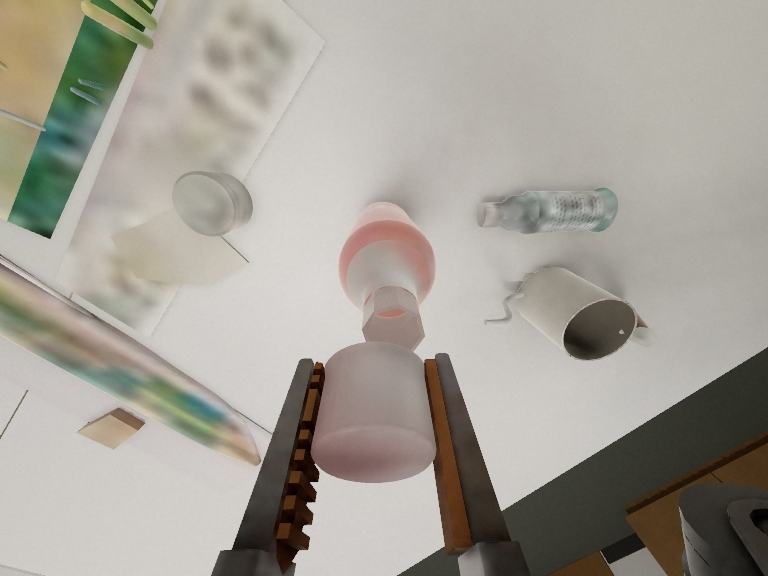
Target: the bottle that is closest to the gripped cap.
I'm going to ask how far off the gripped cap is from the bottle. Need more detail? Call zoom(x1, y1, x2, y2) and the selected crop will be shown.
zoom(240, 280, 490, 530)
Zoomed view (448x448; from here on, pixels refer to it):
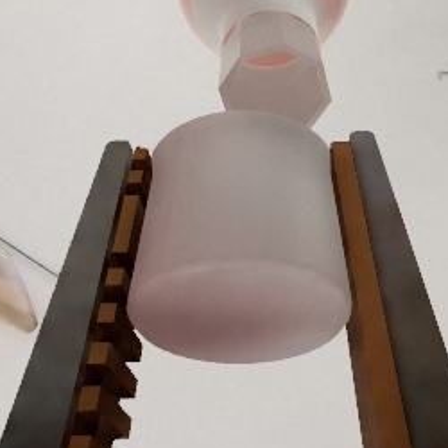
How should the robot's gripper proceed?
Swing the gripped cap's tail end 12 degrees towards the camera, pivoting on its leading end. Move the gripped cap 7.1 mm right and 1.4 mm towards the camera. Then guide it straight on.
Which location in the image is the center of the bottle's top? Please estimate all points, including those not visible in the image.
[275, 94]
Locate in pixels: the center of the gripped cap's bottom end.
[242, 175]
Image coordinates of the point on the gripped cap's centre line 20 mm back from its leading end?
[240, 302]
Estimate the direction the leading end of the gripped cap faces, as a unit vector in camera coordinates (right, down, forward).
[-0.01, -0.57, 0.82]
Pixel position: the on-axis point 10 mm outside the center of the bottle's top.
[278, 122]
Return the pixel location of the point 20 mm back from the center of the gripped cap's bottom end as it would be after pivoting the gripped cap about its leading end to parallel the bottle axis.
[242, 283]
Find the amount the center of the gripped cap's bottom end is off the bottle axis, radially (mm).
7.2 mm
